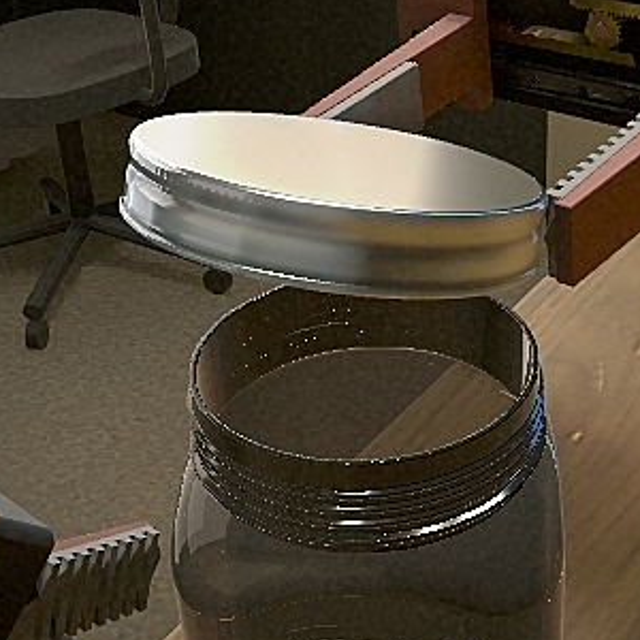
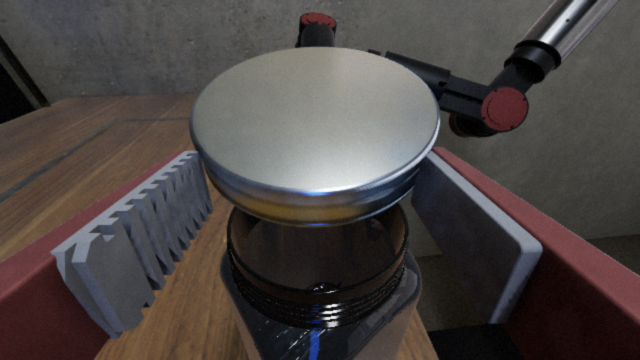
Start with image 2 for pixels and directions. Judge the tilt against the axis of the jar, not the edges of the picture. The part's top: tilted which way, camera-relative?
Toward the camera.
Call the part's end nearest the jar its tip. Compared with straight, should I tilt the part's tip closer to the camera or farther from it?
Closer to the camera.
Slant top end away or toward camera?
away
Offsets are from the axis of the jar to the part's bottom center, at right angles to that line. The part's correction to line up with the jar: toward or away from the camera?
Toward
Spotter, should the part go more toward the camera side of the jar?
Yes
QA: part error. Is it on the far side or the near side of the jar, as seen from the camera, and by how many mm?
Far side, 8 mm
